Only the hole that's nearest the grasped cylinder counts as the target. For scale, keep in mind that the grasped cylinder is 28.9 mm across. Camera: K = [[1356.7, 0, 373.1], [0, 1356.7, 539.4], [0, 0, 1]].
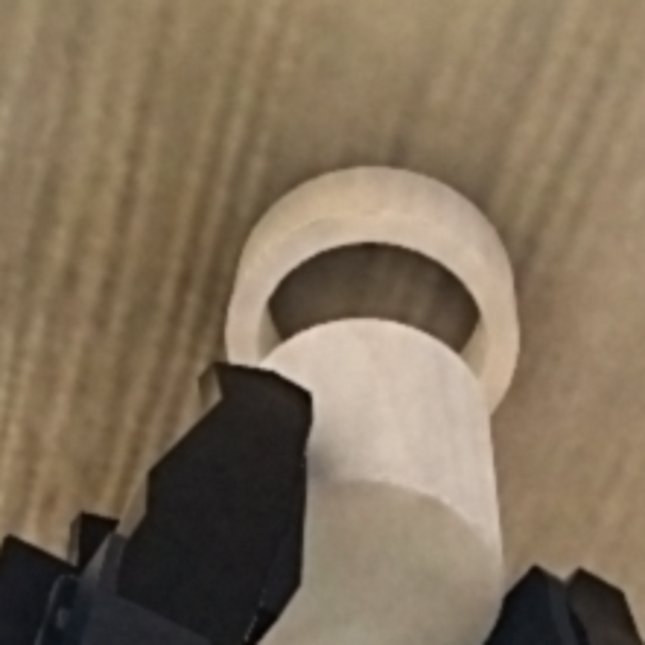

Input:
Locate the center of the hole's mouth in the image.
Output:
(371, 348)
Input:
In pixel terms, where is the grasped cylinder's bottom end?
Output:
(364, 428)
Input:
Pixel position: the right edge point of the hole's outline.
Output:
(486, 355)
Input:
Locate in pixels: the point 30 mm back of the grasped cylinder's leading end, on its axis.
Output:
(358, 594)
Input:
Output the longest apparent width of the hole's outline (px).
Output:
229 px
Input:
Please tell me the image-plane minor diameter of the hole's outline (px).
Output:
199 px
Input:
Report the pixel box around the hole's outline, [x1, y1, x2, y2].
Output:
[257, 243, 486, 443]
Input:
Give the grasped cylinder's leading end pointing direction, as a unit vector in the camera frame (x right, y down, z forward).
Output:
[0.01, -0.61, 0.79]
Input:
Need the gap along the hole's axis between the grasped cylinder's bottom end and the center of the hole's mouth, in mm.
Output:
33.6 mm
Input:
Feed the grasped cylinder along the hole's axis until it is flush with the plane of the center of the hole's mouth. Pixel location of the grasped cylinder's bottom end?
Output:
(372, 289)
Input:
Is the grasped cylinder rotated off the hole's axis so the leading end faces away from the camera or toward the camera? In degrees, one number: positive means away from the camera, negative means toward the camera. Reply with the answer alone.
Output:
0.8
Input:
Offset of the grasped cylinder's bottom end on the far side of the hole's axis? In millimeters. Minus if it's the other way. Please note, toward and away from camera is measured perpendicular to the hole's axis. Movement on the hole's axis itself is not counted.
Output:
-9.2
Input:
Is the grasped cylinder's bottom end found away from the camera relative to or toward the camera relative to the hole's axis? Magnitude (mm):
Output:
toward, 9.2 mm
